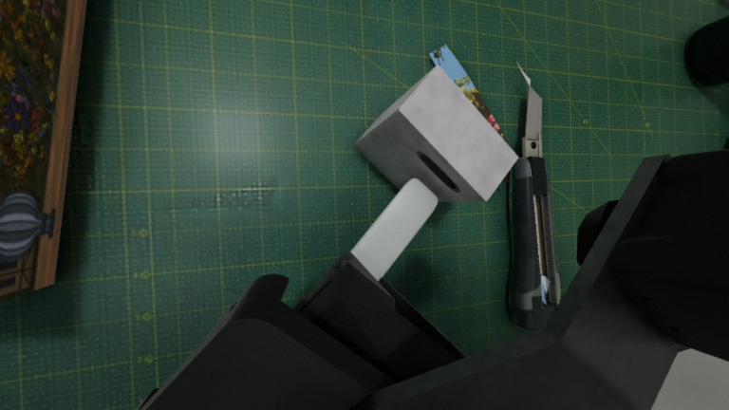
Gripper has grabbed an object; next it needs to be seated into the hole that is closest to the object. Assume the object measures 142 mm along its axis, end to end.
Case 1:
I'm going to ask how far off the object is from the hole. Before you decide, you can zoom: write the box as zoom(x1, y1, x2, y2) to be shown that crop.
zoom(330, 130, 480, 280)
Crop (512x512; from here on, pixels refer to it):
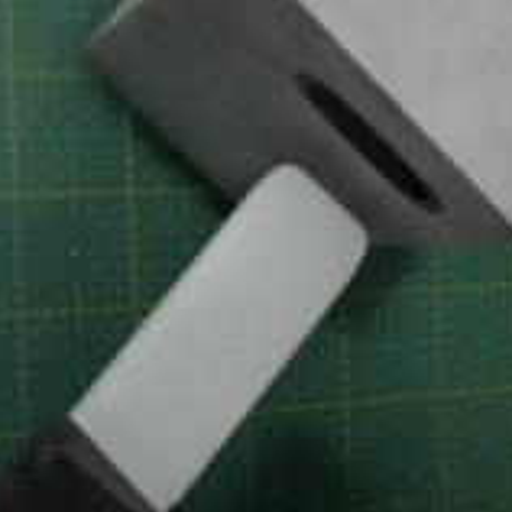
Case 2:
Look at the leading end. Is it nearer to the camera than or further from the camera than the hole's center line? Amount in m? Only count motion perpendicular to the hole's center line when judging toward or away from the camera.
0.0152 m further
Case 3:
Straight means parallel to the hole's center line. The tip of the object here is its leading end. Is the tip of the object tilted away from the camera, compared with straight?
No
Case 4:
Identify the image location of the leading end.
x=331, y=197
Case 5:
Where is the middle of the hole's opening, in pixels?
x=369, y=144
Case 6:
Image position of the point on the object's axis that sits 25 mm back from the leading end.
x=241, y=310
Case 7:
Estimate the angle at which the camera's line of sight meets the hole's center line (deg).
65
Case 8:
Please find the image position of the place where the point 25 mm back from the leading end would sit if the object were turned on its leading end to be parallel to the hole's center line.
x=243, y=309
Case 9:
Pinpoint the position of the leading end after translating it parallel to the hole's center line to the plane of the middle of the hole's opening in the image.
x=347, y=176
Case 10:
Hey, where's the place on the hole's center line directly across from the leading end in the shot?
x=351, y=167
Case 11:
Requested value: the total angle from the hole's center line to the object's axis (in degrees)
4
